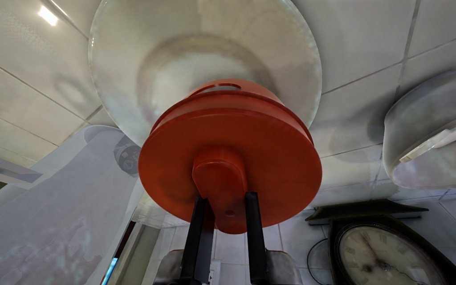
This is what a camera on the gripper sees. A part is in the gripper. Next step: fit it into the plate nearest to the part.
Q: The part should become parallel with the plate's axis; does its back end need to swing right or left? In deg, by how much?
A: Right, 1.1°
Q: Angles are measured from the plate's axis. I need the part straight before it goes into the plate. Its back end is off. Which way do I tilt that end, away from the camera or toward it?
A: Away from the camera.
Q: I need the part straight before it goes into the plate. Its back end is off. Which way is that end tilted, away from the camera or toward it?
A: Toward the camera.
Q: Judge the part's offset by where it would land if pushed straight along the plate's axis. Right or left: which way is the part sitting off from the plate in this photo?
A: right
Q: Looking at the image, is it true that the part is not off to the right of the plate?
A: No
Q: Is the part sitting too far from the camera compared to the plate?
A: Yes
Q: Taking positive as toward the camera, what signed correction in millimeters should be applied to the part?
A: +8 mm
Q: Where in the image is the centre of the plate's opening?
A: (208, 121)
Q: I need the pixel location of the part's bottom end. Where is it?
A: (230, 140)
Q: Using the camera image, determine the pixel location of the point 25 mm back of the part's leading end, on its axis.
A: (229, 156)
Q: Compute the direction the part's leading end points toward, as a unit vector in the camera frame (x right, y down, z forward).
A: [0.05, -0.58, 0.81]
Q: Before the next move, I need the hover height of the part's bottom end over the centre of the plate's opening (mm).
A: 14 mm
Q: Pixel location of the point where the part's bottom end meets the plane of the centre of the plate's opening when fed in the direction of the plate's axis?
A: (231, 131)
